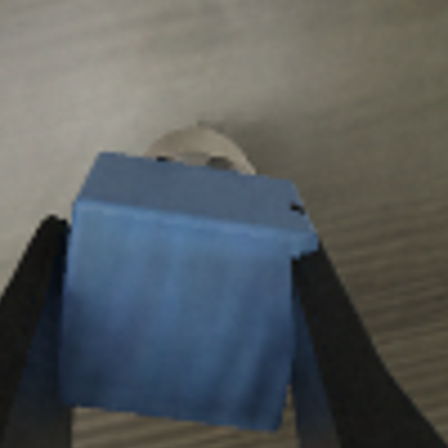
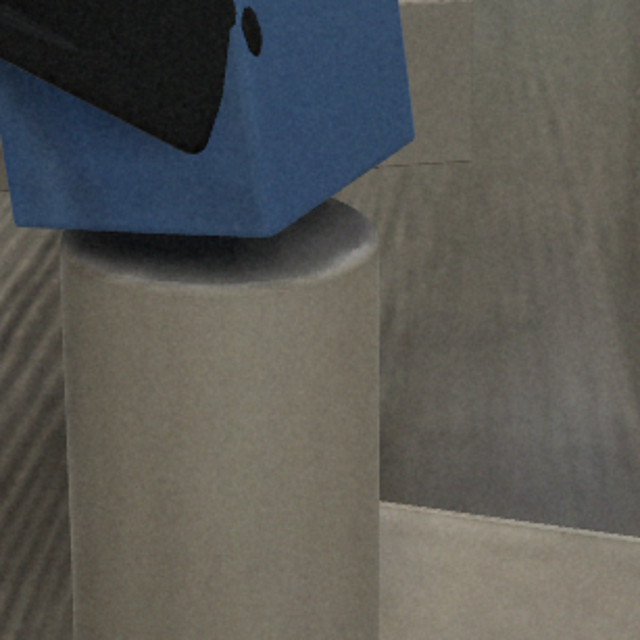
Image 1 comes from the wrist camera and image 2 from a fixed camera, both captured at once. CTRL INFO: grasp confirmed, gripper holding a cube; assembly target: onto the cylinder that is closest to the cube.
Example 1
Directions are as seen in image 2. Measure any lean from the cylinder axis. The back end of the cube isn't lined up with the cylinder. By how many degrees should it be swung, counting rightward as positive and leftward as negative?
+7°
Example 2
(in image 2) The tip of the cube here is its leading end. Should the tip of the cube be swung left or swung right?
It should be swung left.
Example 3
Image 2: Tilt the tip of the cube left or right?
Left
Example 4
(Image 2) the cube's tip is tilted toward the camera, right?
yes
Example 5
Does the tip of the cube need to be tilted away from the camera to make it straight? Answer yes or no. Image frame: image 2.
yes
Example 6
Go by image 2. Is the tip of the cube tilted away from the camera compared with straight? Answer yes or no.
no
